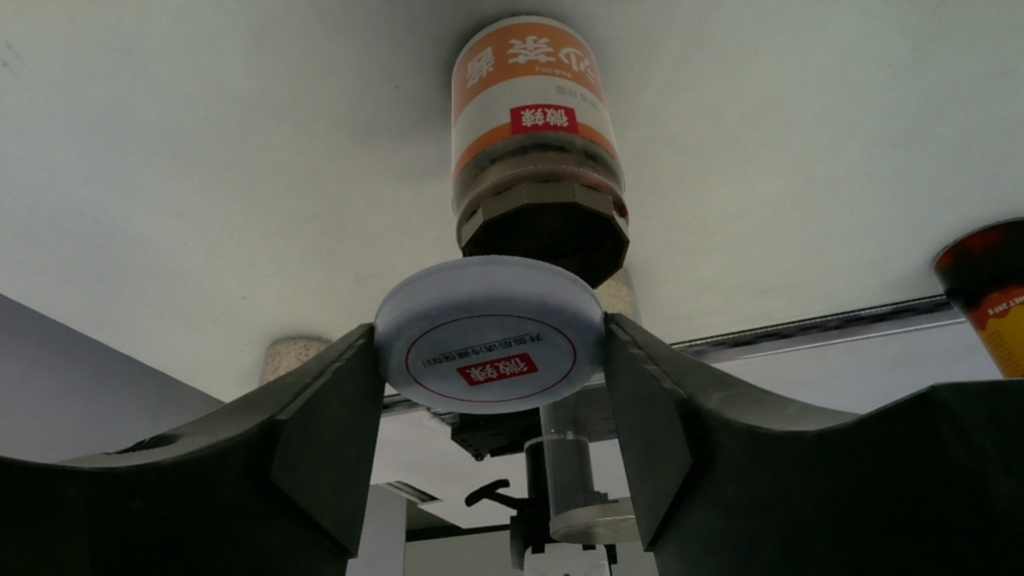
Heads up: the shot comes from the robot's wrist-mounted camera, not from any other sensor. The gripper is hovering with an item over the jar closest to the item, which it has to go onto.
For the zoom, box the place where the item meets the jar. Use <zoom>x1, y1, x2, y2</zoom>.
<zoom>240, 26, 790, 576</zoom>
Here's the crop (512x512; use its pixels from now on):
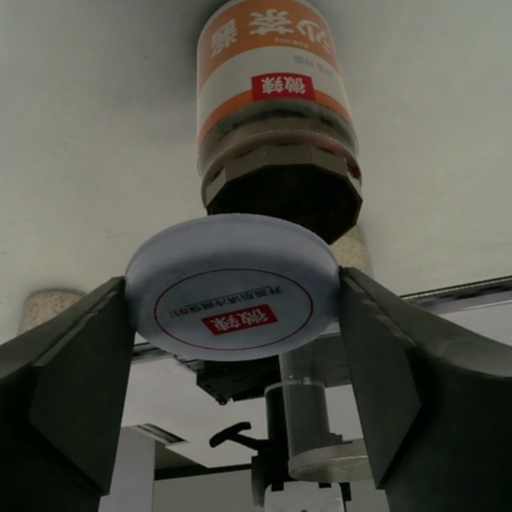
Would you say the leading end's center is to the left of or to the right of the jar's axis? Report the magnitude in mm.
Left, 18.1 mm
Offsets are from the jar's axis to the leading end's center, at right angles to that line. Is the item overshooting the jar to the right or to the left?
left
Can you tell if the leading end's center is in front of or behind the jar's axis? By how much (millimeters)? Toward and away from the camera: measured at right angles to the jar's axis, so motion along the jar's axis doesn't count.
In front, 13.6 mm
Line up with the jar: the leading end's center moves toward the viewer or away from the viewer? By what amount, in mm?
Away, 13.6 mm
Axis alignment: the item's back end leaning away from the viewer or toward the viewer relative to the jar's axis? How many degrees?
Toward, 4°
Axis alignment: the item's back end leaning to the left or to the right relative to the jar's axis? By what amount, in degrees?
0°
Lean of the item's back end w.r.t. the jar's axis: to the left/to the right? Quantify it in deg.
0°
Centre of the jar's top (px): (283, 216)
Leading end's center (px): (233, 282)
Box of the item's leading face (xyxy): [125, 212, 338, 333]
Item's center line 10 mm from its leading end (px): (234, 311)
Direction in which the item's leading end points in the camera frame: [-0.05, -0.79, 0.62]
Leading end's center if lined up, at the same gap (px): (293, 299)
